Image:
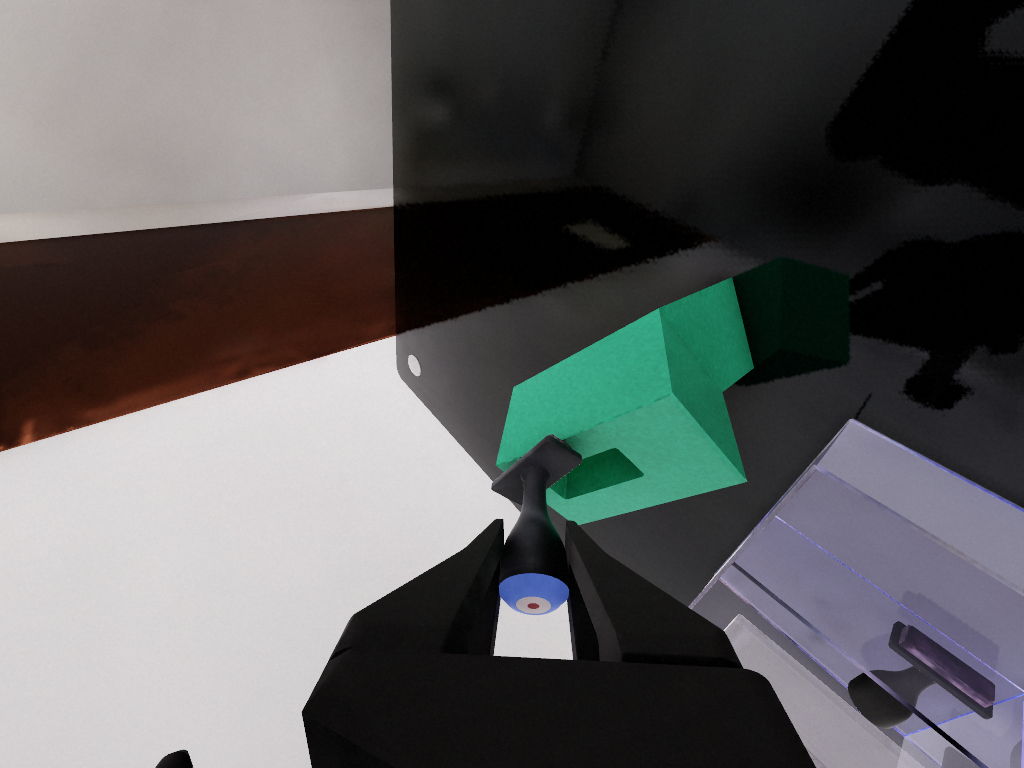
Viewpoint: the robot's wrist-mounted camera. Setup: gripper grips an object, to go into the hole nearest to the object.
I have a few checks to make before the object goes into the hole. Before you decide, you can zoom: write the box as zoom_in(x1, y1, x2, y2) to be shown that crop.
zoom_in(360, 340, 680, 660)
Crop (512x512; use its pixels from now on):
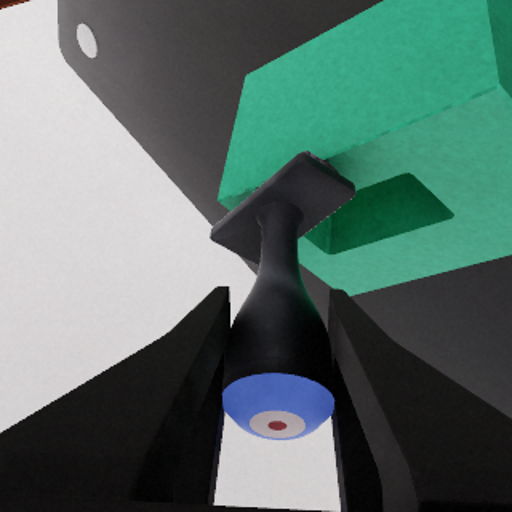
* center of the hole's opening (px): (365, 217)
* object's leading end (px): (280, 193)
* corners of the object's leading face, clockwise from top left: (224, 215), (303, 146), (340, 169), (259, 234)
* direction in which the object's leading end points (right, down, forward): [0.06, -0.59, 0.80]
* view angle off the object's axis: 47 deg
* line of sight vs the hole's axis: 56 deg
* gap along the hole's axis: 3.9 mm
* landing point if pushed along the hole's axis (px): (282, 181)
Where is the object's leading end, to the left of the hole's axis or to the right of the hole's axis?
left
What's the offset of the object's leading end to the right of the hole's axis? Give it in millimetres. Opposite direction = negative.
-23.4
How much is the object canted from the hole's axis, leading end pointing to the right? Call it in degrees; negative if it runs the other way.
-6
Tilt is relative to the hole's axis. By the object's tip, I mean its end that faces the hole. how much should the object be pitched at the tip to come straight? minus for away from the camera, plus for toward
+8°
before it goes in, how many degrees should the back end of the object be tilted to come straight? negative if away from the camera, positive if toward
-8°
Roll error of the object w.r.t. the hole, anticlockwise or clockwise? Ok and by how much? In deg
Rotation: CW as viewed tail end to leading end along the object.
11 deg anticlockwise
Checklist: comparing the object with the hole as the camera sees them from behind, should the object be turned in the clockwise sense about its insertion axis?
Yes
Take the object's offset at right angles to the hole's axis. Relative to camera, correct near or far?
Far
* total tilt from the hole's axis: 10 deg
